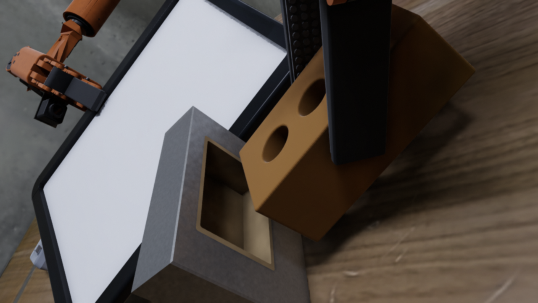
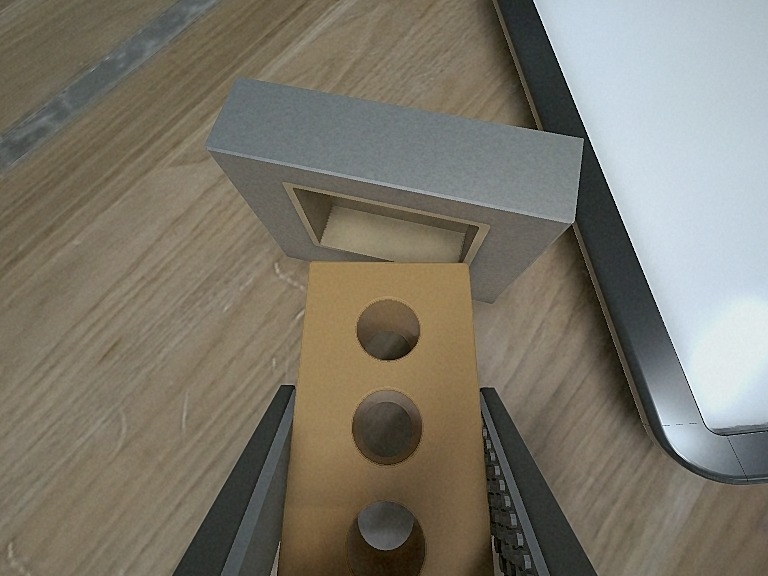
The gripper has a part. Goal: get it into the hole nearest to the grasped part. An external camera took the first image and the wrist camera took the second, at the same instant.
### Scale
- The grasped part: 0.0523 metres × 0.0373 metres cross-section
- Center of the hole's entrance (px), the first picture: (237,199)
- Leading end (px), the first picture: (275,195)
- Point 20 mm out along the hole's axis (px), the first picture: (266,176)
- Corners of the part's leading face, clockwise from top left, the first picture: (238,152), (290,182), (317,243), (254,212)
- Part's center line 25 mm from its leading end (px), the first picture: (306,158)
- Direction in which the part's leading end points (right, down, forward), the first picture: [-0.60, 0.75, 0.29]
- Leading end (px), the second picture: (388,283)
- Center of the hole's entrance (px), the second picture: (385,237)
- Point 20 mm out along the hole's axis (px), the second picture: (370,291)
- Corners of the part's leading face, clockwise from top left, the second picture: (309,259), (469,261), (450,301), (326,300)
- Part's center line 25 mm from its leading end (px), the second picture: (387,349)
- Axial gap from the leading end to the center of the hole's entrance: 11 mm
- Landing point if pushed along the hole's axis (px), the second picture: (395,256)
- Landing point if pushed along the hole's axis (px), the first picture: (259,206)

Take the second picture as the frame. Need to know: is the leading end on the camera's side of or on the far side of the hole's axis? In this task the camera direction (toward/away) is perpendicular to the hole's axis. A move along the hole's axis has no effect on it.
Far side

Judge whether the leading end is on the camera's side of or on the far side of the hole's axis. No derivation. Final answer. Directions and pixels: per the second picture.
Far side

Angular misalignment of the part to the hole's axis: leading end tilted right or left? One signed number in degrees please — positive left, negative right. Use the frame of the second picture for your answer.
+13

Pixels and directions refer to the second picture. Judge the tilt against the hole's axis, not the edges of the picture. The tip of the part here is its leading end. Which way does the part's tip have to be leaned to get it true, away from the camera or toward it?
Toward

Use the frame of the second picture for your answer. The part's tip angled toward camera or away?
away

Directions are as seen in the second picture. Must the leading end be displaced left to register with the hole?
Yes

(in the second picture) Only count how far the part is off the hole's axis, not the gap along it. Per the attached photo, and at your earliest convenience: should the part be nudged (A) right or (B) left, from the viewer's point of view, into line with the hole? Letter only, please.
B

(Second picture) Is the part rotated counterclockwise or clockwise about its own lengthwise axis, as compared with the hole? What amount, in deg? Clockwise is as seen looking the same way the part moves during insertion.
1° clockwise
